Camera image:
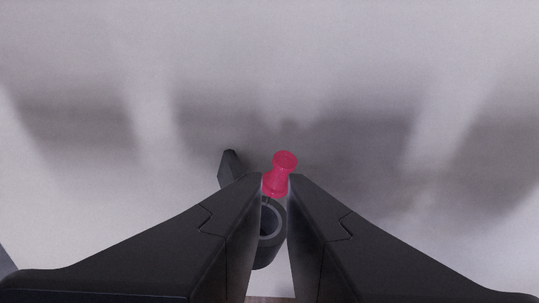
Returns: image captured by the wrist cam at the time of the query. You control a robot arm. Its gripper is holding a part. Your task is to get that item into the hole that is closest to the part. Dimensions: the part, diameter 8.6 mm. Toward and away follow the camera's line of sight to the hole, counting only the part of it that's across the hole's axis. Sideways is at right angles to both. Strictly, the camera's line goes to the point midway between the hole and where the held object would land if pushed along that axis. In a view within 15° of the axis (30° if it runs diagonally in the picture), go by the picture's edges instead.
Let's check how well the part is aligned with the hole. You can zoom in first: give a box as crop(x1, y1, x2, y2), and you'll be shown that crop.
crop(190, 123, 370, 303)
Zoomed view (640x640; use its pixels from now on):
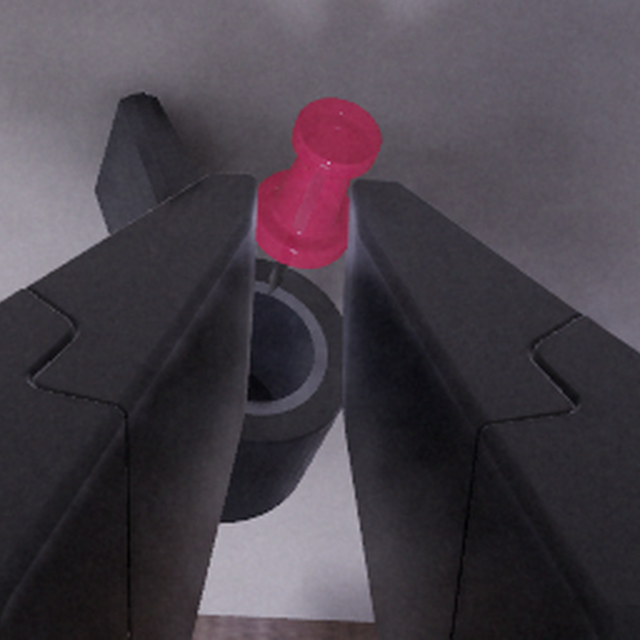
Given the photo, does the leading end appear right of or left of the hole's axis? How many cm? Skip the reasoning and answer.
0.05 cm left
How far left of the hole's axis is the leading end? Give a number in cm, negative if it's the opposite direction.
0.05
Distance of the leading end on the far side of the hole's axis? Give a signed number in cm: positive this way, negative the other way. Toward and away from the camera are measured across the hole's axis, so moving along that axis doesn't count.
-0.45
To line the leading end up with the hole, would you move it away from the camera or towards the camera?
Away
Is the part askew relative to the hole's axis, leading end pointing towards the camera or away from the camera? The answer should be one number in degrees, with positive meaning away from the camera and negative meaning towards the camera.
0
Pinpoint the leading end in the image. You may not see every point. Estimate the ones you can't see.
(268, 295)
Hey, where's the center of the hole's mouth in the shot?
(252, 345)
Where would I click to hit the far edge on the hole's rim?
(274, 297)
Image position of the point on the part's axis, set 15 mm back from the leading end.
(312, 194)
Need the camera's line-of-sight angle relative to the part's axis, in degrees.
35
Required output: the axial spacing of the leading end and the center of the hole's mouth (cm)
1.48
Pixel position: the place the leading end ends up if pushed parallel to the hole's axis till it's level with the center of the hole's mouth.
(230, 380)
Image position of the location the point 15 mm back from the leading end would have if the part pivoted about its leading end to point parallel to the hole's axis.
(314, 195)
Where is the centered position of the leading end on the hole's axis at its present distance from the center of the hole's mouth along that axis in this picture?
(292, 260)
